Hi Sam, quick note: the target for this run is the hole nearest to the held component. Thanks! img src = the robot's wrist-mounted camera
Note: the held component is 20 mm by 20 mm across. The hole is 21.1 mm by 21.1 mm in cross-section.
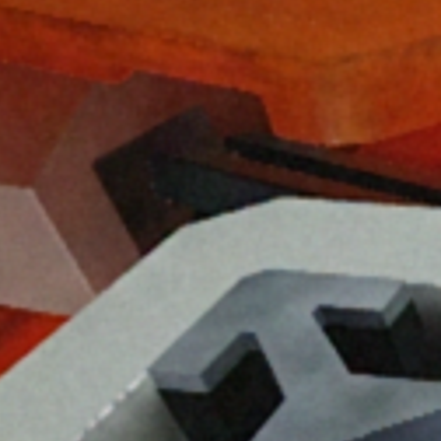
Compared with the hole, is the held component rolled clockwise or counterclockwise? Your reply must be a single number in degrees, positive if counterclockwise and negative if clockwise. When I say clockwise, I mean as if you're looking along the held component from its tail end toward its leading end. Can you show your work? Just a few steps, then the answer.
Across its leading end, its midline runs from (208, 140) to (222, 259)
Matched to the hole, that would run from (192, 146) to (236, 252)
So it's rolled about 16° clockwise
Answer: -16
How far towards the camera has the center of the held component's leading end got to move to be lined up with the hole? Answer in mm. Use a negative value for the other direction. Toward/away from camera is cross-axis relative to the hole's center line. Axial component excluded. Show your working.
Leading end at (215, 201), hole at (179, 191)
Gap along the axis ≈ 3.4 mm
Pushed straight in, it lands at (199, 199)
Its miss has a component of 20.8 px farther from the camera
Scale that way ≈ 5.55 px/mm
Offset = 20.8 / 5.55 = 3.7 mm
Answer: 3.7
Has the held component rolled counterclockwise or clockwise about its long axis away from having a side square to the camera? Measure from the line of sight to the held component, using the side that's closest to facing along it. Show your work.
Across its leading end, its midline runs from (208, 140) to (222, 259)
Square to the camera, that would run from (233, 142) to (196, 261)
So it's rolled about 27° counterclockwise
Answer: Counterclockwise
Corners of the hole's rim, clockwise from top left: (89, 162), (201, 101), (253, 214), (155, 283)
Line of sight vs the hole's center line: 40°
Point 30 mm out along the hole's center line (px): (329, 206)
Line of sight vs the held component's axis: 41°
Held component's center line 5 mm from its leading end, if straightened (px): (238, 204)
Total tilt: 7°
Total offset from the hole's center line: 3.9 mm
